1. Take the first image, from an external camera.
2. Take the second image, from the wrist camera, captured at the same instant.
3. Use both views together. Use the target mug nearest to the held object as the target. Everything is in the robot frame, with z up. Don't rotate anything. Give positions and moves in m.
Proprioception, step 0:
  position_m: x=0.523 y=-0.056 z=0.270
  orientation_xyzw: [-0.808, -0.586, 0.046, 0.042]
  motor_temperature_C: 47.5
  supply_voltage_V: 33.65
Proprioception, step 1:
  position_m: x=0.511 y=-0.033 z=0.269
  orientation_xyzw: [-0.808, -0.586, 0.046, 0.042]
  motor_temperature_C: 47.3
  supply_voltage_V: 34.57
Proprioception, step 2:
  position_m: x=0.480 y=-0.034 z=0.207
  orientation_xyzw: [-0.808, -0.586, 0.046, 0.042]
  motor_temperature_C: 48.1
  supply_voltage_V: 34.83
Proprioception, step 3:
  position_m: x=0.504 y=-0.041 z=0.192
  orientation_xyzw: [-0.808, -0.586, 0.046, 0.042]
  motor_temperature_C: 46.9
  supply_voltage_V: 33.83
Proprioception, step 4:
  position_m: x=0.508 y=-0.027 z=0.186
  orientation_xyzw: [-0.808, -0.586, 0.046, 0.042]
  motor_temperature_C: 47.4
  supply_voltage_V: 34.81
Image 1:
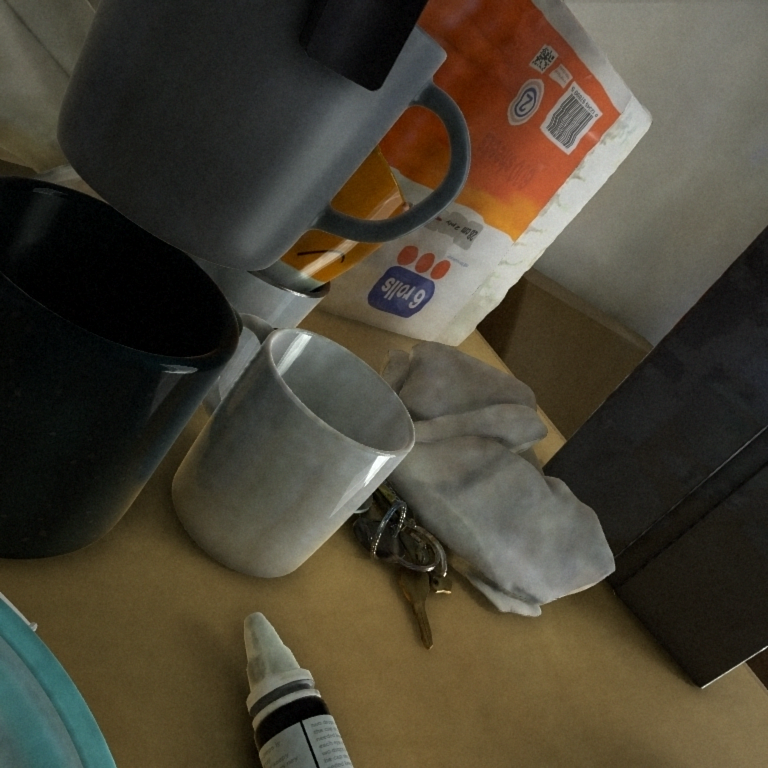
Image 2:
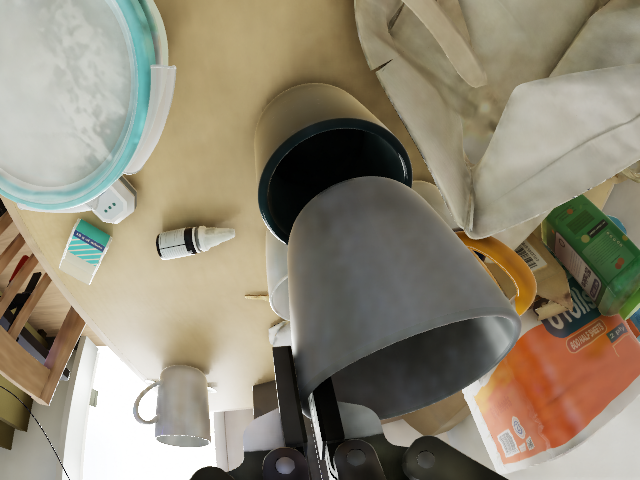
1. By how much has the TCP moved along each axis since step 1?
x=-0.003 y=0.006 z=-0.083

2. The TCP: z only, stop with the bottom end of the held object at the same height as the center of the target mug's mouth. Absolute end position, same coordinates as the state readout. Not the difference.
x=0.508 y=-0.027 z=0.156

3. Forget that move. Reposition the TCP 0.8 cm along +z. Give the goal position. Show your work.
Now at x=0.508 y=-0.027 z=0.186
Move by x=0.000 y=0.000 z=0.008
x: 0.508 + 0.000 = 0.508
y: -0.027 + 0.000 = -0.027
z: 0.186 + 0.008 = 0.194
Answer: x=0.508 y=-0.027 z=0.194

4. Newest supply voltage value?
34.81 V
